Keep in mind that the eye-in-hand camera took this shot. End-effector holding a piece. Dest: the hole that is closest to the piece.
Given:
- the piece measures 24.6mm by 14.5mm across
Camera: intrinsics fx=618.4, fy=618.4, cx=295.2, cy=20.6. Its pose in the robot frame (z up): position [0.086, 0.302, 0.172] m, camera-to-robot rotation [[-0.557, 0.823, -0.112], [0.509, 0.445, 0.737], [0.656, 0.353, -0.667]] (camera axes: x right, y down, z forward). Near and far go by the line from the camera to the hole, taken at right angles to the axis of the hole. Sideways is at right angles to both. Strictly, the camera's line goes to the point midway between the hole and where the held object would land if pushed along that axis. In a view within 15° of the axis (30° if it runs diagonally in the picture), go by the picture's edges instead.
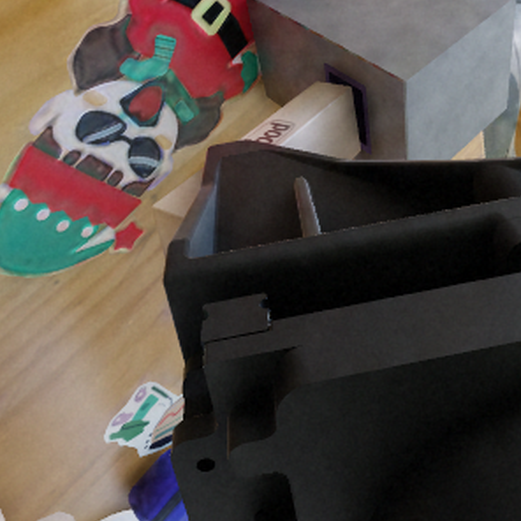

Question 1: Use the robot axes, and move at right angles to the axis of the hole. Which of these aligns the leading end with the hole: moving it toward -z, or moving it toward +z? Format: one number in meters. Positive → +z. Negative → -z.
-0.0012
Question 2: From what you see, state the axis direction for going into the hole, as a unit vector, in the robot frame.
[-0.85, 0.53, 0.00]
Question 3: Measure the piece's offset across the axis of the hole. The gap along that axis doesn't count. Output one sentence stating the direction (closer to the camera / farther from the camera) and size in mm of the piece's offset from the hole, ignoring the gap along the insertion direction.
The piece is 2.0 mm closer to the camera.
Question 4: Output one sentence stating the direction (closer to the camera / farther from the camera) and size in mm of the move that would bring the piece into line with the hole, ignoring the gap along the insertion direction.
Move it 2.0 mm farther from the camera.
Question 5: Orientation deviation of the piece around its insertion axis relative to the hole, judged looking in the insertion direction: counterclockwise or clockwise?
counterclockwise
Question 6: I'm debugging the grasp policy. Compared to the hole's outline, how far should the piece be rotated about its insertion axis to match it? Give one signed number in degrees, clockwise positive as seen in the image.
12°
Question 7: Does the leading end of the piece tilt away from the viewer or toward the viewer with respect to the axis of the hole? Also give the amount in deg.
18° away
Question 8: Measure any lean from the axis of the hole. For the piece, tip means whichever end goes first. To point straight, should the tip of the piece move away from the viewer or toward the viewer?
toward
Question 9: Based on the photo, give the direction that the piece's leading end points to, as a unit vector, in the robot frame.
[-0.69, 0.68, -0.23]
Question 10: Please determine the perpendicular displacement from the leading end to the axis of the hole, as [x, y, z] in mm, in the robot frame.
[0.9, 1.4, -1.2]
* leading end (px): (339,115)
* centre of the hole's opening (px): (348,109)
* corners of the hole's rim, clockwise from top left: (328,71), (362,91), (367,146), (335,125)
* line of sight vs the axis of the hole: 61°
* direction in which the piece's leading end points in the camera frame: [0.58, -0.35, 0.73]
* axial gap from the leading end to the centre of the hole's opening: 0.0053 m
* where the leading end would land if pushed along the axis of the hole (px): (350,107)
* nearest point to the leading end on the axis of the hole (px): (337,117)
